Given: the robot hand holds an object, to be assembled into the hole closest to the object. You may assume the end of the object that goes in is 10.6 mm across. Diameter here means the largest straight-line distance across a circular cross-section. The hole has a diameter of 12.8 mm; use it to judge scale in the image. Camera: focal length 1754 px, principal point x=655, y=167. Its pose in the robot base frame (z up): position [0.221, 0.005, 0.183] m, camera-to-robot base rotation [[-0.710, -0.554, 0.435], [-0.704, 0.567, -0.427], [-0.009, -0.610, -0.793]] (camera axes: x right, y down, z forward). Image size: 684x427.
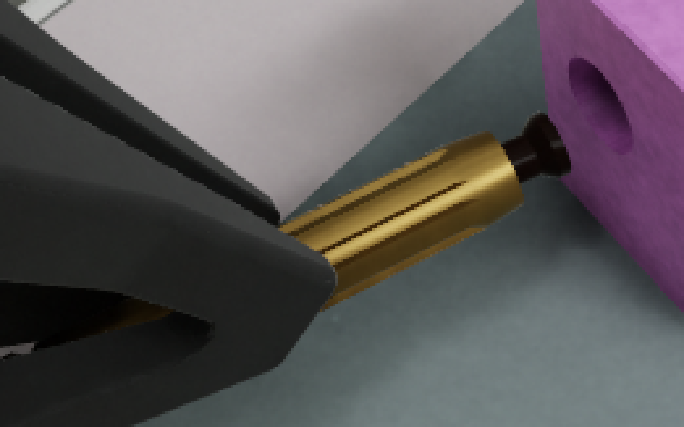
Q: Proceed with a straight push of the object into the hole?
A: No. Swing the object's rear end 4° down in the image and 6° toward the camera, pivoting on its leading end. Shift the object 1.1 mm up in the image and 1.8 mm toward the camera. Then guide it straight in.

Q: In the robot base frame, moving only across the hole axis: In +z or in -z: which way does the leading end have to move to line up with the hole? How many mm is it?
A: +z, 2.0 mm

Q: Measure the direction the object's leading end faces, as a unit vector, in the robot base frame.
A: [-0.25, -0.97, 0.05]

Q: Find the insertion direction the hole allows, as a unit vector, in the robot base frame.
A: [-0.14, -0.99, 0.00]

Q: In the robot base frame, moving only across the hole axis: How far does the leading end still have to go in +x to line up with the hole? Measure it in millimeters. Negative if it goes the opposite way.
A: -0.1

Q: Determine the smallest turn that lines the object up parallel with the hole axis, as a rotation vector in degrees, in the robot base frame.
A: [3, 0, 6]

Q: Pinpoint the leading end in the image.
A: x=557, y=141

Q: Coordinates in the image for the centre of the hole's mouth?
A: x=600, y=105

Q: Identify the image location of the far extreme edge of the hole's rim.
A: x=583, y=115

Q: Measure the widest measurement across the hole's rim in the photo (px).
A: 111 px

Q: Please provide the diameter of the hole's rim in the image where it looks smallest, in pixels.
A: 39 px

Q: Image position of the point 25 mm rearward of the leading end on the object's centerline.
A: x=361, y=238

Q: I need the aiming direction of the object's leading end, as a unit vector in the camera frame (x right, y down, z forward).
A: [0.86, -0.44, 0.27]

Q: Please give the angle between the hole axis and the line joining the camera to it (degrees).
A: 69°

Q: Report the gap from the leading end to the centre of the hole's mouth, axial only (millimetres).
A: 6.1 mm

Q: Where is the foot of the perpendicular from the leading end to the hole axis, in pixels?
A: x=556, y=130
